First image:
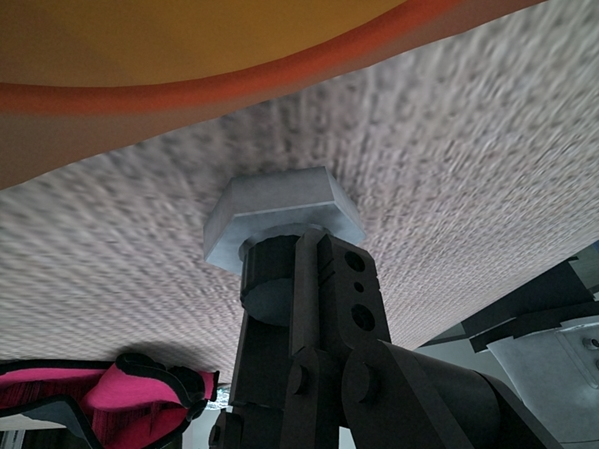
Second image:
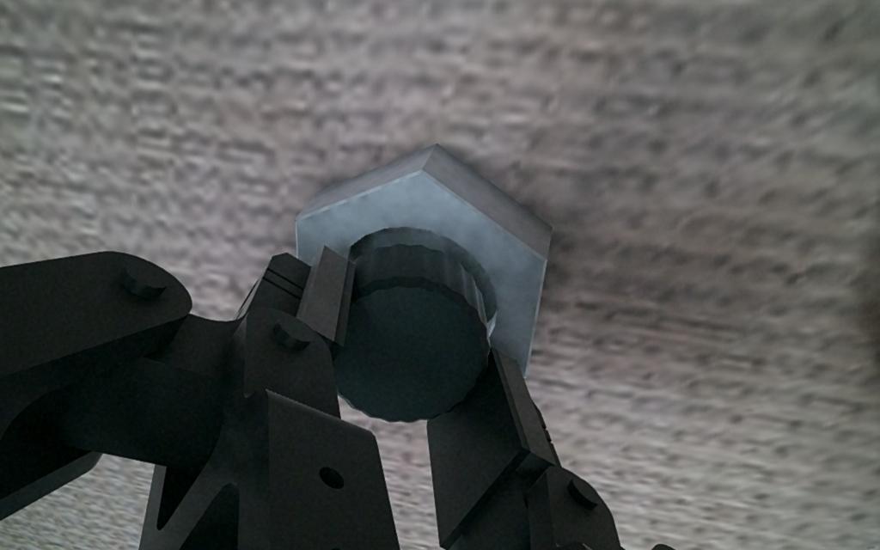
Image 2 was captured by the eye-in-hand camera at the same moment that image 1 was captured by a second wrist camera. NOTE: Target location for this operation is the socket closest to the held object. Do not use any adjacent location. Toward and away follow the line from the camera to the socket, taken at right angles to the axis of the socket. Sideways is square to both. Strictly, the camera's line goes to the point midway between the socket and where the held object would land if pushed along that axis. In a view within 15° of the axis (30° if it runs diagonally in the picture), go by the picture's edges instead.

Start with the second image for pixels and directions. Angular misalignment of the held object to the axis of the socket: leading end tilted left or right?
left
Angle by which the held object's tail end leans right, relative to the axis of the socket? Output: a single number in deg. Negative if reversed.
+11
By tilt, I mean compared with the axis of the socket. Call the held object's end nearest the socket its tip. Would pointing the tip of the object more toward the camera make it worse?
No
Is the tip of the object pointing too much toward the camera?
No
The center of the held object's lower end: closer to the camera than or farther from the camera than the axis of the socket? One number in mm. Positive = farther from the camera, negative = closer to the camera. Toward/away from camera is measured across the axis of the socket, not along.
0
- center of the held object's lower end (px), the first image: (288, 265)
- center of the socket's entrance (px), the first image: (287, 249)
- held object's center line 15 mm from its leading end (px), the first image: (289, 304)
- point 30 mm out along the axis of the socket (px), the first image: (302, 335)
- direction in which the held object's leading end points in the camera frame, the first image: [-0.04, -0.70, 0.71]
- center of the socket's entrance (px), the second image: (413, 301)
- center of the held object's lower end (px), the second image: (405, 316)
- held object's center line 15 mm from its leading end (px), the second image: (404, 356)
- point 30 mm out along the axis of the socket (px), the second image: (371, 397)
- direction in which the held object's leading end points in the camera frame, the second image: [-0.04, -0.42, 0.91]
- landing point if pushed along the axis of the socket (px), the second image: (413, 299)
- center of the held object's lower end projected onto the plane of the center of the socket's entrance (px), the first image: (285, 249)
